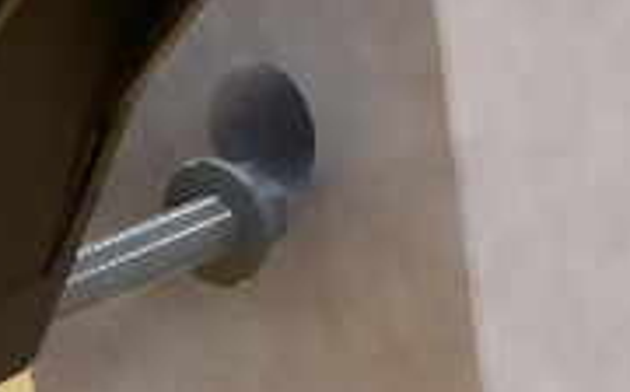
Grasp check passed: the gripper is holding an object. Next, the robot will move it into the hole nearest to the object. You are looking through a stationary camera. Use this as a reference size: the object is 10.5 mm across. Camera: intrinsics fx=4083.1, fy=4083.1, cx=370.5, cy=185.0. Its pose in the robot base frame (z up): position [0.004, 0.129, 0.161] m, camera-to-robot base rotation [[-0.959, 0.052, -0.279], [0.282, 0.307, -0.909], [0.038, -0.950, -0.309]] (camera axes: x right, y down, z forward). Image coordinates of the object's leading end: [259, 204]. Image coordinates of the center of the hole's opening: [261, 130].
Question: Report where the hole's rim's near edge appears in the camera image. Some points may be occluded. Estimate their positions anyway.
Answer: [311, 115]

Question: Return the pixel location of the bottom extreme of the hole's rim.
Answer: [282, 200]

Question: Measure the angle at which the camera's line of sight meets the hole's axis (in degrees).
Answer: 45

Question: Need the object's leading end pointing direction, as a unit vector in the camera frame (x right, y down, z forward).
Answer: [0.60, -0.26, 0.76]

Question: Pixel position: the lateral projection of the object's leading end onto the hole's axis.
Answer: [237, 137]

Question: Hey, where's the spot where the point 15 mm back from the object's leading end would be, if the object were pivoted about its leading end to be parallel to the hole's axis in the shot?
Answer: [129, 245]

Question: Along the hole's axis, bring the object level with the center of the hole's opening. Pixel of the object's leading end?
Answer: [283, 197]

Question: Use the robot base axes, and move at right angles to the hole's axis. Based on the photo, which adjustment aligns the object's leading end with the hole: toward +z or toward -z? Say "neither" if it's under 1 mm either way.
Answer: +z

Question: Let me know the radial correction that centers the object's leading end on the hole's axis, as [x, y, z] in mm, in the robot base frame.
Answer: [1.4, -2.2, 5.0]

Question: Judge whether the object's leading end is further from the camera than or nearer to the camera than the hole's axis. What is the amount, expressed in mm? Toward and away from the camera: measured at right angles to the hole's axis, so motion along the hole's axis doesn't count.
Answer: 0.2 mm nearer

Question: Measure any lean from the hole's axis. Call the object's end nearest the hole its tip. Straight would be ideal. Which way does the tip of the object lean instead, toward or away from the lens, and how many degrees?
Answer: Away from the lens, 3°

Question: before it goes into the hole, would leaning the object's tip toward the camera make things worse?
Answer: no

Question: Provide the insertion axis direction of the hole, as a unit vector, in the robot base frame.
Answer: [-0.84, -0.54, 0.00]

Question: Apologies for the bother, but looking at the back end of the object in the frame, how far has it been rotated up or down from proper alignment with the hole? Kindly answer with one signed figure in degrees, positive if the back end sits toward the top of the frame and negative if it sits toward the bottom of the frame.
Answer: -4°

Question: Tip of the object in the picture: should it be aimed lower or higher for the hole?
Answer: lower
